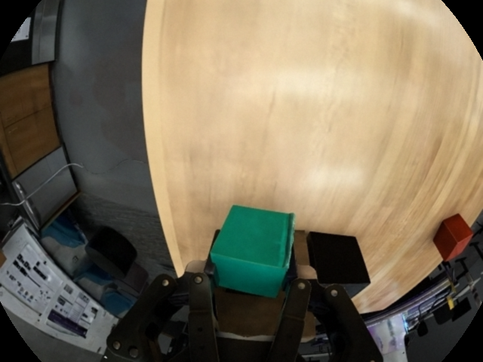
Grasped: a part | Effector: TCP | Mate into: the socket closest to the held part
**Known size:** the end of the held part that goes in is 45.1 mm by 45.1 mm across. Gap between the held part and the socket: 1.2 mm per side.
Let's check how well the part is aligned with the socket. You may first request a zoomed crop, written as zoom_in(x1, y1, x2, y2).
zoom_in(190, 220, 320, 350)
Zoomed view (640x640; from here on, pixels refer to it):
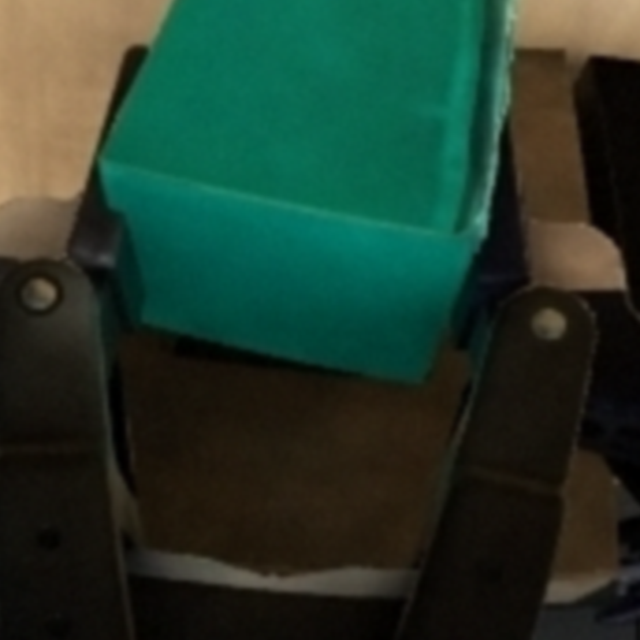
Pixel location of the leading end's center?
[313, 236]
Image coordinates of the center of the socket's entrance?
[309, 255]
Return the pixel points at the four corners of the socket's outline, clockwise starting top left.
[202, 141], [437, 162], [436, 379], [157, 353]
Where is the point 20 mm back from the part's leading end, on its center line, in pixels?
[319, 168]
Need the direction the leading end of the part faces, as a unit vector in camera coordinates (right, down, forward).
[0.00, 0.84, 0.54]
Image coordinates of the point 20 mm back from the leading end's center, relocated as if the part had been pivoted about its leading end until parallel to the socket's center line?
[321, 167]
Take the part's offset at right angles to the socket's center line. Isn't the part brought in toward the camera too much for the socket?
Yes
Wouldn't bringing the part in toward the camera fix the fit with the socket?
No
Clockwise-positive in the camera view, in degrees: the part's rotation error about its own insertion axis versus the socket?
7.9°
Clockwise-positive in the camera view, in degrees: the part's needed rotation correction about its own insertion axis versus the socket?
-7.9°
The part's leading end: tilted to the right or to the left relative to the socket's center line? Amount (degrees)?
0.7° right
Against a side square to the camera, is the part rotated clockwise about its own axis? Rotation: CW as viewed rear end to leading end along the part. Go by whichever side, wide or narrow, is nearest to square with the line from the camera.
Yes
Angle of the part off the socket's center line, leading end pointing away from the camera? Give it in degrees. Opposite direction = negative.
0.4
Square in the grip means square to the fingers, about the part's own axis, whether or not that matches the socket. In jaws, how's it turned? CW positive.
+9.6°
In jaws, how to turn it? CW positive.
-9.6°
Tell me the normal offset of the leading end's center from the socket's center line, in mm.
8
